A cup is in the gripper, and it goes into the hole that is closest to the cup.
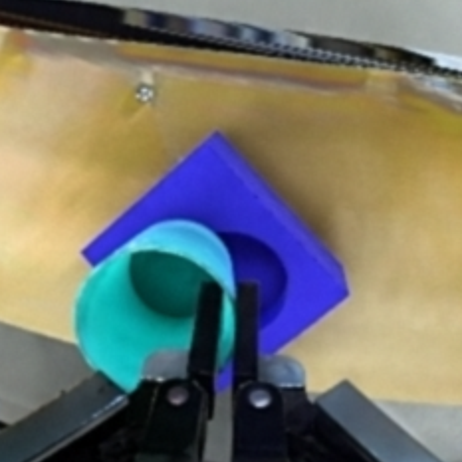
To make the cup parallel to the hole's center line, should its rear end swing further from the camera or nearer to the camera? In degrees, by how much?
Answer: 7° further
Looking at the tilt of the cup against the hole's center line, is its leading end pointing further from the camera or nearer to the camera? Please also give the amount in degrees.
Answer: 7° further
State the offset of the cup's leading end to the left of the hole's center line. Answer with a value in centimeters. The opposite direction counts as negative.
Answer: 2.11
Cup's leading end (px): (179, 270)
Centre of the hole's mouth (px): (229, 286)
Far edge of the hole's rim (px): (209, 333)
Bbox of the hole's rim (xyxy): [172, 231, 288, 337]
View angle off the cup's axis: 16°
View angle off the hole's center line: 23°
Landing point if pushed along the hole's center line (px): (180, 267)
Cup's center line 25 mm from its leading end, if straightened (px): (166, 293)
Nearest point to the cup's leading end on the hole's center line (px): (228, 289)
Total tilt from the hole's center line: 7°
